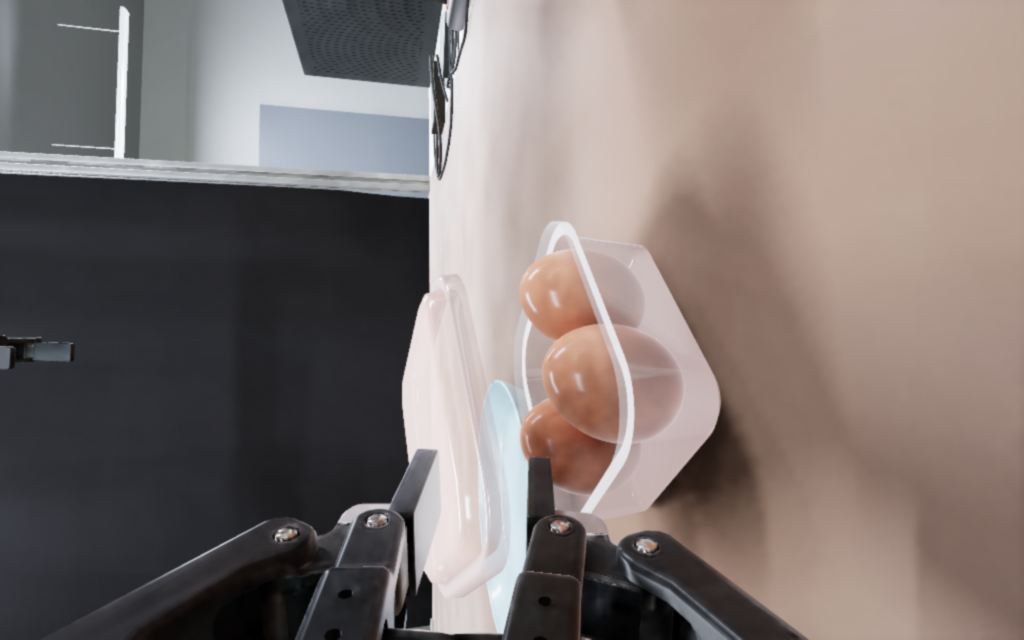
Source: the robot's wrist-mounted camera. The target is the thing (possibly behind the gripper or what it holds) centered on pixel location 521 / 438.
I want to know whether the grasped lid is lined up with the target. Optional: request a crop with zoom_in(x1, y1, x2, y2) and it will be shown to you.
zoom_in(190, 80, 750, 640)
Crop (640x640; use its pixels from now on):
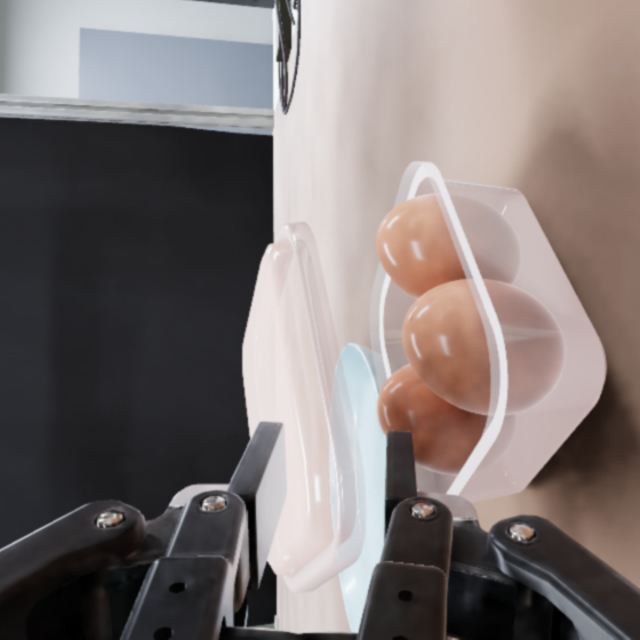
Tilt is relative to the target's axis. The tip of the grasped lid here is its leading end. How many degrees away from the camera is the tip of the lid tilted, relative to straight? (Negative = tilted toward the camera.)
6°
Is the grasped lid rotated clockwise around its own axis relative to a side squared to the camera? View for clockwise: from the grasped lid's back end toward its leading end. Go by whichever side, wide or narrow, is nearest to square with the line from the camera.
no
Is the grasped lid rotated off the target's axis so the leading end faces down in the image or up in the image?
up
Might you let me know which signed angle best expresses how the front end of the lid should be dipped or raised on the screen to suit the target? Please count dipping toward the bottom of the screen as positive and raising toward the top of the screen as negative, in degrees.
+3°
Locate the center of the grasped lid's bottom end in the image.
(302, 409)
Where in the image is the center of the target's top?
(379, 409)
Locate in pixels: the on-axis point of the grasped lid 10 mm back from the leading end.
(273, 412)
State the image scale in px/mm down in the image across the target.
3.0
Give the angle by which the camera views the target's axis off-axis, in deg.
76
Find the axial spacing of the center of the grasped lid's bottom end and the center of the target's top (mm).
26.4
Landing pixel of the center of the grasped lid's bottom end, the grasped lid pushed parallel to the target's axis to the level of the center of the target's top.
(378, 404)
